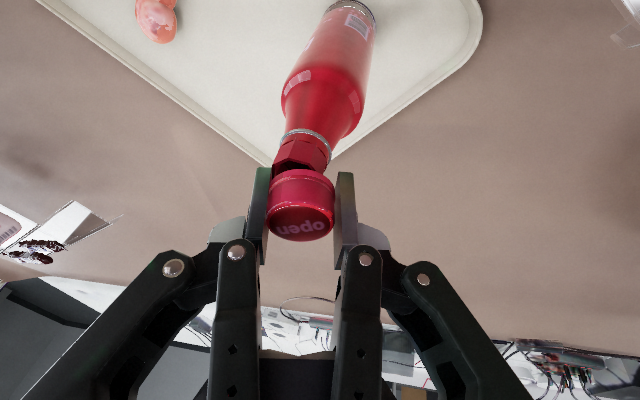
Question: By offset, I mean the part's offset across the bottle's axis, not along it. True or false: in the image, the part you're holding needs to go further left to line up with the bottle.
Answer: True

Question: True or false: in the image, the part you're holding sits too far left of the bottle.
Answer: False

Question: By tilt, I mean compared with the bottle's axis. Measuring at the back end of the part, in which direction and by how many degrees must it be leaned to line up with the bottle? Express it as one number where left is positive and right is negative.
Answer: +10.4°

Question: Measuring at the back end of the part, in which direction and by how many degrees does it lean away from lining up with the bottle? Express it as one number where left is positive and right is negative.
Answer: -10.4°

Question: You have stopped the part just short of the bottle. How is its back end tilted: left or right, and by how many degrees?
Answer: Right, 10.4°

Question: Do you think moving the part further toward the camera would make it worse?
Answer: No

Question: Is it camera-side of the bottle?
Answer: No.
